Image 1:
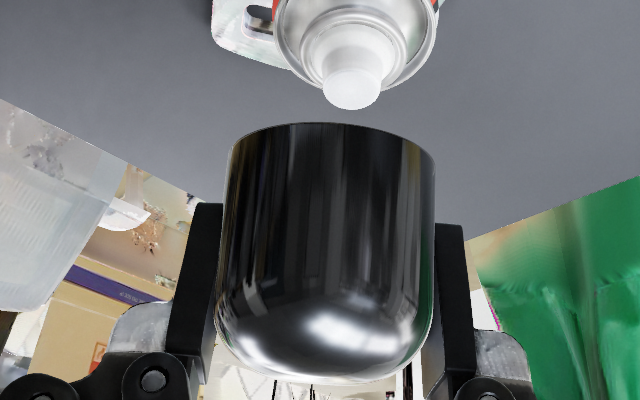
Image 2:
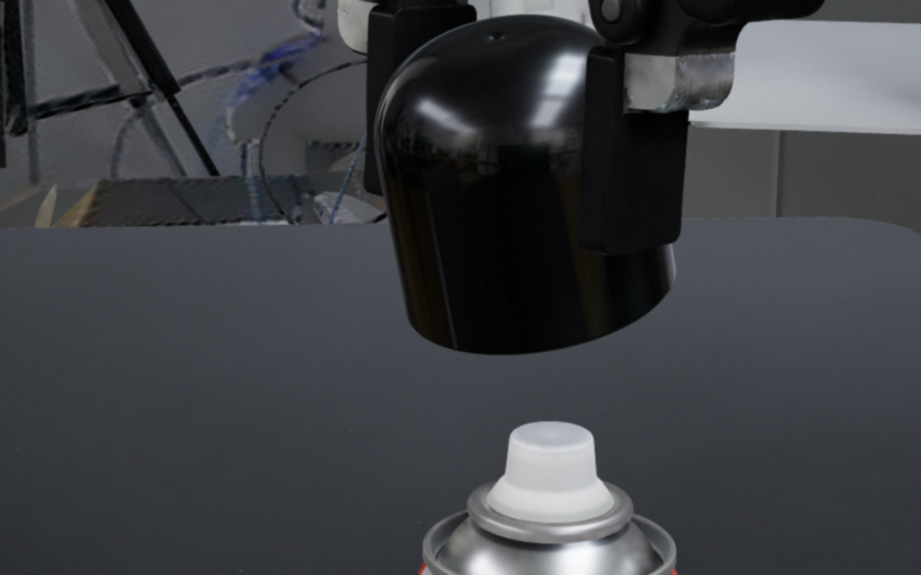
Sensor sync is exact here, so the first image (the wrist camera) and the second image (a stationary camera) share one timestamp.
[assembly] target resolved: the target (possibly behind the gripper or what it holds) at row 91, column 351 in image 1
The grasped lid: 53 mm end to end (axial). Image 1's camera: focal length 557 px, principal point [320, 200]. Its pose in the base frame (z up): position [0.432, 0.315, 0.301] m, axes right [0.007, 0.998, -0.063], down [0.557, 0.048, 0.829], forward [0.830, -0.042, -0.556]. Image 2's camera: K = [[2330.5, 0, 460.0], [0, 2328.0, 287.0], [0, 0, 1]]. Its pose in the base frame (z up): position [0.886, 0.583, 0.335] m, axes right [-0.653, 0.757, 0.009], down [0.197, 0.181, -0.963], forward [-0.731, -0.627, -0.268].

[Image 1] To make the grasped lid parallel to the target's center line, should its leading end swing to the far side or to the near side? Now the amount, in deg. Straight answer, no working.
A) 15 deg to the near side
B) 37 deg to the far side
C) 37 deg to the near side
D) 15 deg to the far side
D

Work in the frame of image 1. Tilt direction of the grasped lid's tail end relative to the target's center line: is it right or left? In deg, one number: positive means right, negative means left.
-1

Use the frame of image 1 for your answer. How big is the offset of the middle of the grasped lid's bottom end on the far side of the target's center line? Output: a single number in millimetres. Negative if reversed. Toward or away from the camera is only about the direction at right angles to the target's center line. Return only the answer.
-0.8

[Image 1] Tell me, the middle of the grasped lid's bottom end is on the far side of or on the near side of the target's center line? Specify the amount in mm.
near side, 0.8 mm

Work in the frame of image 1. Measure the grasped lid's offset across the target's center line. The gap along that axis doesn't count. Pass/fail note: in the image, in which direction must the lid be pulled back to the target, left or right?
Right

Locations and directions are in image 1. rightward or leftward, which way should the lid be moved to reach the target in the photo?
rightward
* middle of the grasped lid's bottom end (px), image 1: [331, 168]
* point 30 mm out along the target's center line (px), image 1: [347, 175]
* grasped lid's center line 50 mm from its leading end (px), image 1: [316, 371]
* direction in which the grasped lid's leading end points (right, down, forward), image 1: [0.07, -0.94, 0.32]
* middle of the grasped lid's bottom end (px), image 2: [540, 288]
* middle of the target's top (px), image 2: [551, 433]
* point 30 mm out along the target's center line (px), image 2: [554, 285]
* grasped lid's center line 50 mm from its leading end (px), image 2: [497, 49]
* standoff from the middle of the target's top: 28.4 mm
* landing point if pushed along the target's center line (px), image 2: [537, 427]
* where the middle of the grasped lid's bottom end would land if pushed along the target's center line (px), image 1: [336, 88]

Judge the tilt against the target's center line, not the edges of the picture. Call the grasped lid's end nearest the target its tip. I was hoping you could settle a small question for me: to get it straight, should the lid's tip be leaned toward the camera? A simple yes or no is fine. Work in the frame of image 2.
Yes

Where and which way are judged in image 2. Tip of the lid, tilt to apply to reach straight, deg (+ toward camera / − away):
11°
